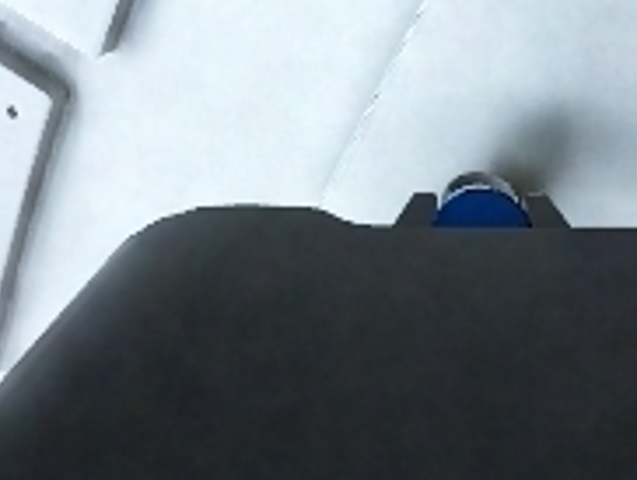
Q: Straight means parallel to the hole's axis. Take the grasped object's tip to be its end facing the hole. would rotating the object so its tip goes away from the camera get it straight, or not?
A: no
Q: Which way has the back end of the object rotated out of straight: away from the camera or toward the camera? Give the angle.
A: Toward the camera, 23°
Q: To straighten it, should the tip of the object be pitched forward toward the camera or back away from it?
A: The tip should be pitched forward toward the camera.
